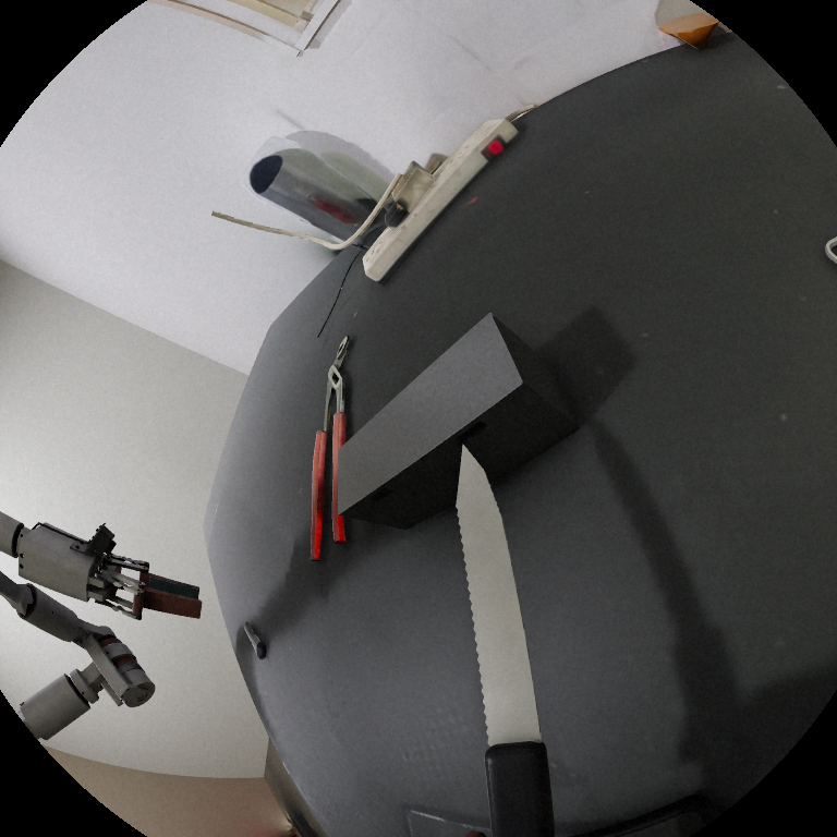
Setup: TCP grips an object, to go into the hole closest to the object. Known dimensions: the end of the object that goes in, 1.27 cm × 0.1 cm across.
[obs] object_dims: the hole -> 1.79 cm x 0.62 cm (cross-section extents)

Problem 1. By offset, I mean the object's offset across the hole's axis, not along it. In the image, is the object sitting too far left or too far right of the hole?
Left
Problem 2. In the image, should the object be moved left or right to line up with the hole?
Right
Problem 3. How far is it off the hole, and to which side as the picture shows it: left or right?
3.0 mm to the left
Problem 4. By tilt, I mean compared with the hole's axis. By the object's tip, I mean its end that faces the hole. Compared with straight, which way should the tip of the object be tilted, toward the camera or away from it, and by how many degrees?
Toward the camera, 4°
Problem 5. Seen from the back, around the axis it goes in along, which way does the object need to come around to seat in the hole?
Counterclockwise
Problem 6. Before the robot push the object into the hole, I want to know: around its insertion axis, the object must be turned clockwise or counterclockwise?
Counterclockwise
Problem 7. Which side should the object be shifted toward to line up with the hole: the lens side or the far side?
the far side
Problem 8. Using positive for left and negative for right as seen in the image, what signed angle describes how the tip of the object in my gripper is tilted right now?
-2°
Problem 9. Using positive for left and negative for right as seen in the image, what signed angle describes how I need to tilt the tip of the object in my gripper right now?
2°
